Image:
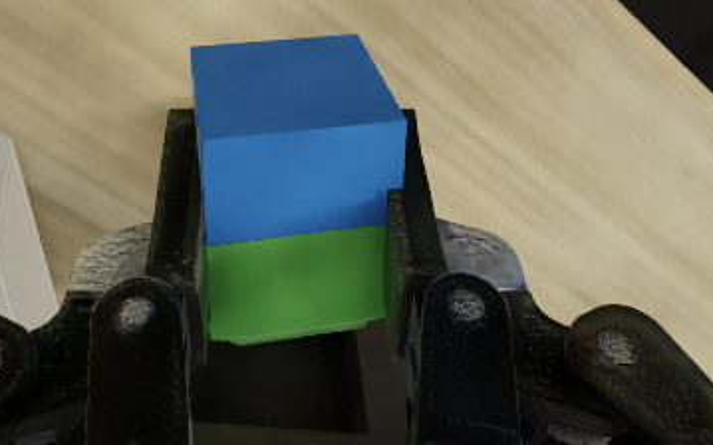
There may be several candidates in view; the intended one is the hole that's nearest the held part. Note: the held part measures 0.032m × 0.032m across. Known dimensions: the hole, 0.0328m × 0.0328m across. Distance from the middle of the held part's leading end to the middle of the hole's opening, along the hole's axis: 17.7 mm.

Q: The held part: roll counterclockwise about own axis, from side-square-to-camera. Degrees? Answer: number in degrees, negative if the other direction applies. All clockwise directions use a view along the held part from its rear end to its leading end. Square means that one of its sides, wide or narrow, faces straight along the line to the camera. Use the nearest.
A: +9

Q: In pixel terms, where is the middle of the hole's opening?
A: (277, 354)

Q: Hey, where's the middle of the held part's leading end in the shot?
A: (289, 284)

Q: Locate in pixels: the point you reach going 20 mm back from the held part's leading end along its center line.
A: (289, 195)

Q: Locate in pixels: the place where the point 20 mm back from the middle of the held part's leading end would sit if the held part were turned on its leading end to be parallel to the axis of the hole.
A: (305, 195)

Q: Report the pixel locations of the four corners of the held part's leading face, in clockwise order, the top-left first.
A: (213, 245), (343, 229), (377, 328), (225, 350)

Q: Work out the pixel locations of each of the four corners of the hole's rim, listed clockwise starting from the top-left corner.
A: (201, 287), (351, 300), (368, 434), (186, 421)

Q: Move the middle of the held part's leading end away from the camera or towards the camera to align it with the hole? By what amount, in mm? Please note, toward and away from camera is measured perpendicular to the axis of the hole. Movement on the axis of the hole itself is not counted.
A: 0 mm

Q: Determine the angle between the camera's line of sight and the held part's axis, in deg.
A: 48

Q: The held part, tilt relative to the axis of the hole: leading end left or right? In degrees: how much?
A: 8° right

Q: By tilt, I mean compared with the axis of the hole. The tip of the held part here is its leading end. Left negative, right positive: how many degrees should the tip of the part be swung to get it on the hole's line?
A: -8°

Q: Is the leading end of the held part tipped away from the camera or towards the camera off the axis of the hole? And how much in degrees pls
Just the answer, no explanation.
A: 2° away

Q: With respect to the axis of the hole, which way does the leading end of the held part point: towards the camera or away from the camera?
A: away

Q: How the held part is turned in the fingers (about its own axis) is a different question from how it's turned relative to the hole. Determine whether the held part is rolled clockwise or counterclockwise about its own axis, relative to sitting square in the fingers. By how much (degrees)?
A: 9° counterclockwise

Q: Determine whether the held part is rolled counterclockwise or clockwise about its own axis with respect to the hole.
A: counterclockwise

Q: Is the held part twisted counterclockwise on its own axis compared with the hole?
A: yes
